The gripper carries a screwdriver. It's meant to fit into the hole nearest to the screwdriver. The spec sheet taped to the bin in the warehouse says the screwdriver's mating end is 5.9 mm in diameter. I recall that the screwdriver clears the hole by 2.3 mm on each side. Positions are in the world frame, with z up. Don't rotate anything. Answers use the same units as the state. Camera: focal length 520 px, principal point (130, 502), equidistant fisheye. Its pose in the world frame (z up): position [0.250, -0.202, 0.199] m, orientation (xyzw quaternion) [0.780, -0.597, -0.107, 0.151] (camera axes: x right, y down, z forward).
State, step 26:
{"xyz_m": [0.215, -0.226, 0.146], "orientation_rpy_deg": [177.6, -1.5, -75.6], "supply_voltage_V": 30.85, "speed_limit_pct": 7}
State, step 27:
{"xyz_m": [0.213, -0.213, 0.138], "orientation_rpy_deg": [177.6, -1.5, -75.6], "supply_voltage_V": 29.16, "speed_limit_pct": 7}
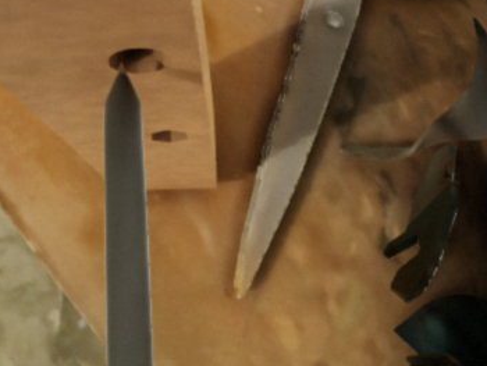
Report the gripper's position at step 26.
[0.215, -0.226, 0.146]

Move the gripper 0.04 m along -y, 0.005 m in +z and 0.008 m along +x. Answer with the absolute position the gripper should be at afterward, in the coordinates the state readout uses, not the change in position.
[0.221, -0.253, 0.143]

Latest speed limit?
7%

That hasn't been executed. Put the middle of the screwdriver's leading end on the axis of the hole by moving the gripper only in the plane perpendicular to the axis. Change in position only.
[0.001, -0.003, 0.000]
